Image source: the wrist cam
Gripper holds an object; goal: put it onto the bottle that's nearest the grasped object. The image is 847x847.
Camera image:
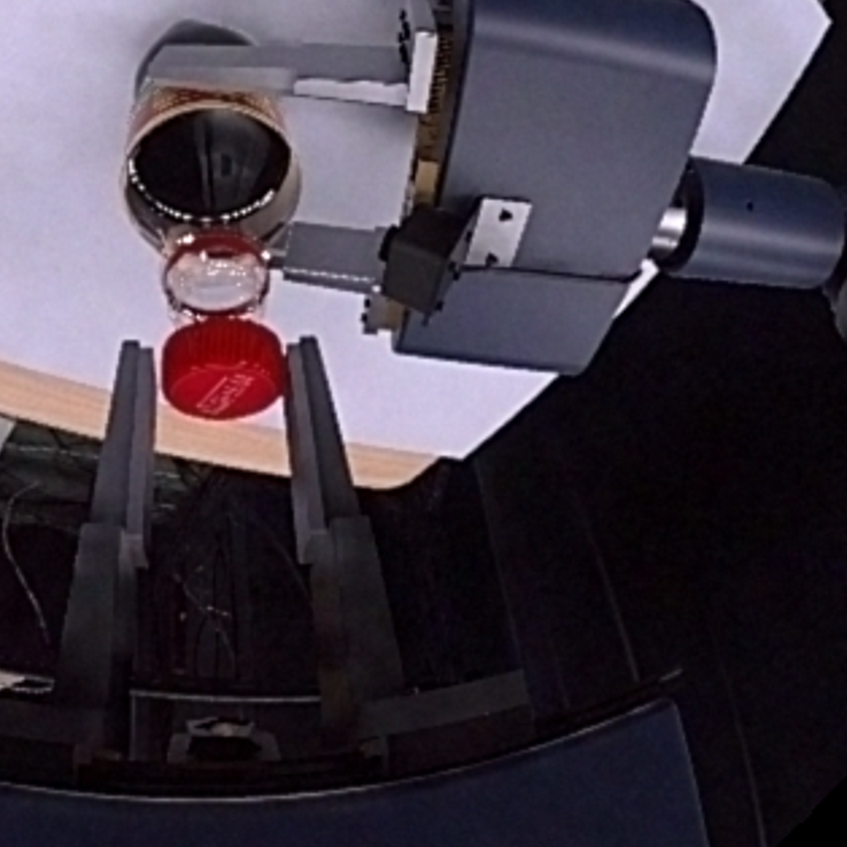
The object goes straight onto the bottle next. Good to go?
Not yet. Tilt the object's rear end 5.7° closer to the camera, pivoting on its leading end. Move the object 0.2 cm farther from the camera. Then guide it straight on.
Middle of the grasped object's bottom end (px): (222, 351)
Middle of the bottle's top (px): (218, 315)
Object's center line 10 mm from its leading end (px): (223, 386)
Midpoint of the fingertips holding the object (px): (219, 367)
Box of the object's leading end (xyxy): [161, 315, 282, 382]
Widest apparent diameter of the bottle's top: 95 px
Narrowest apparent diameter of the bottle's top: 64 px
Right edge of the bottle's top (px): (266, 312)
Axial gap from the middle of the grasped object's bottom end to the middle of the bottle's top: 1.4 cm
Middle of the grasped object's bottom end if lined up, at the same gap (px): (220, 356)
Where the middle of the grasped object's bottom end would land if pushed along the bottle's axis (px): (219, 310)
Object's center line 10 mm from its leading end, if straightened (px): (223, 383)
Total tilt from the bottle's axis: 5.8°
